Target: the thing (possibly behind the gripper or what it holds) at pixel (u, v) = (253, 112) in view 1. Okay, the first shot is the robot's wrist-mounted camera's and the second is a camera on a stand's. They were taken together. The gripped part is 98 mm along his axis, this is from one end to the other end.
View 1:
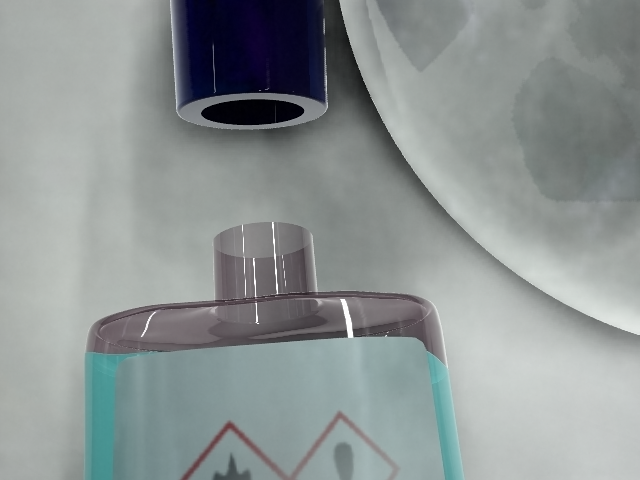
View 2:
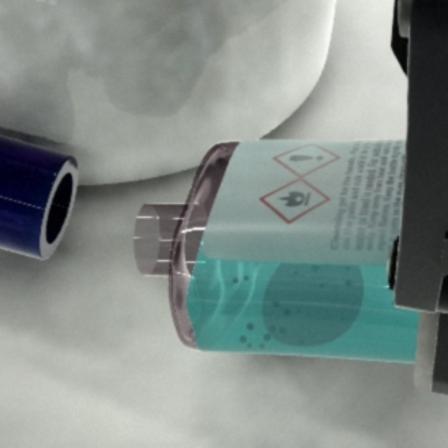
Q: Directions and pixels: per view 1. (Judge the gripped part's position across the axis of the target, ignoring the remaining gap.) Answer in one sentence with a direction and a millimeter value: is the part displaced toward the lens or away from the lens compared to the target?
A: It is displaced 2.6 mm away from the lens.

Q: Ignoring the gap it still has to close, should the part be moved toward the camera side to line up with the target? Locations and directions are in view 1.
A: Yes

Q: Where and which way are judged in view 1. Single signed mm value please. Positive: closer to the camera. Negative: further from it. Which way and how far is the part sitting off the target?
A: -2.6

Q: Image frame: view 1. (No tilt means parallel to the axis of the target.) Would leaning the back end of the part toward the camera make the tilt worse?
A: Yes

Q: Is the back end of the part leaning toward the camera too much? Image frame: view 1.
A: Yes
